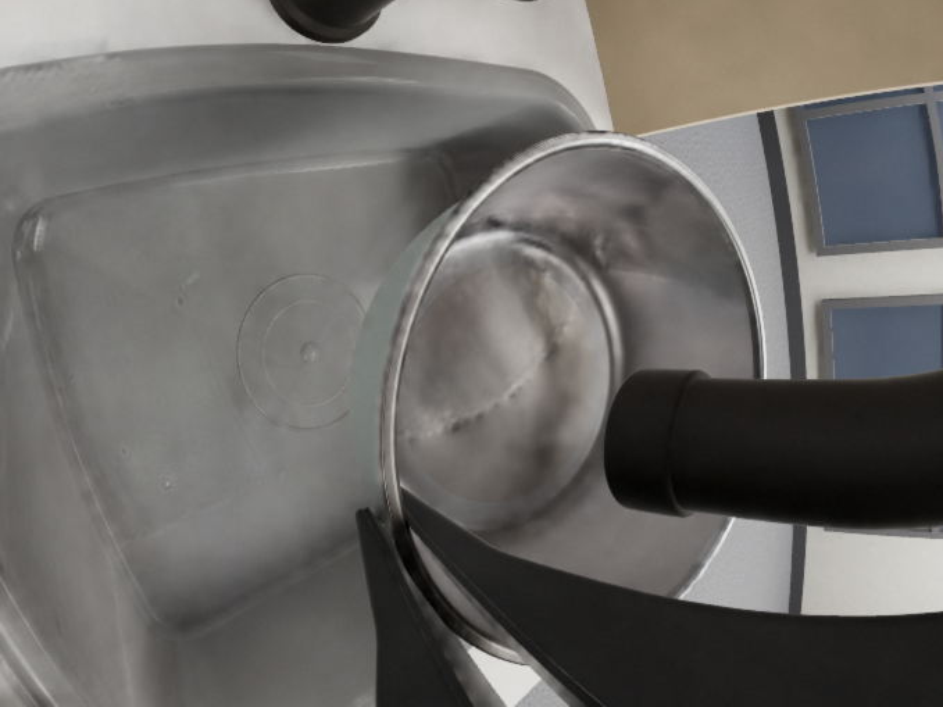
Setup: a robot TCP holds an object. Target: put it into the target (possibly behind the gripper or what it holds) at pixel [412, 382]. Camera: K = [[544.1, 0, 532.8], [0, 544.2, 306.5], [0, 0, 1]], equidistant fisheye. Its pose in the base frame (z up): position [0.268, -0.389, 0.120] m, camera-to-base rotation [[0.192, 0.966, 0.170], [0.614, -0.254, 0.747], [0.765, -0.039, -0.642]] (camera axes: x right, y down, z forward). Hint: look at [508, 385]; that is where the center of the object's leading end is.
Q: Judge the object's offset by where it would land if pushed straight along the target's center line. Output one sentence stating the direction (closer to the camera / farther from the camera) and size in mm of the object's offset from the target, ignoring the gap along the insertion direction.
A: The object is 24 mm farther from the camera.
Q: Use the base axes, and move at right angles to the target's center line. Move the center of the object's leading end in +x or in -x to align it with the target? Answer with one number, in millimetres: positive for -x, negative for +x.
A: 9
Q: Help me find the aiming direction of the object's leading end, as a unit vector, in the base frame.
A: [0.01, 0.19, -0.98]
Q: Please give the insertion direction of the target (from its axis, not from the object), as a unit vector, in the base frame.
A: [0.00, 0.00, -1.00]
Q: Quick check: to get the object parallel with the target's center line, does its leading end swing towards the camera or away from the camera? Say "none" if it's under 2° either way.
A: towards
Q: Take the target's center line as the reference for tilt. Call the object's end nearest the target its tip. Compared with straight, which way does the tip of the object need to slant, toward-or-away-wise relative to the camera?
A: Toward the camera
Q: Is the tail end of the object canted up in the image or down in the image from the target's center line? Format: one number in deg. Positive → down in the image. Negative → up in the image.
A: 4
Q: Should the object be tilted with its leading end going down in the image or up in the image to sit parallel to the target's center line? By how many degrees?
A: down, 4°
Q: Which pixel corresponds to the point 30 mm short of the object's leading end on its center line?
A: [584, 399]
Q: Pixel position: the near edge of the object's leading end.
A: [361, 369]
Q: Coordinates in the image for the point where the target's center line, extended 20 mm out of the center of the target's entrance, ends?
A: [464, 387]
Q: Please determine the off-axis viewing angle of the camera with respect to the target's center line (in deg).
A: 37°
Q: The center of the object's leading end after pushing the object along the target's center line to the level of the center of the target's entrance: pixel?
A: [478, 383]
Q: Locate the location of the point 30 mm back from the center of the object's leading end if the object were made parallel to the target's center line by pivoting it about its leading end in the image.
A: [599, 392]
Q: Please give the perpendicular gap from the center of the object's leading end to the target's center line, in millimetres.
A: 24 mm
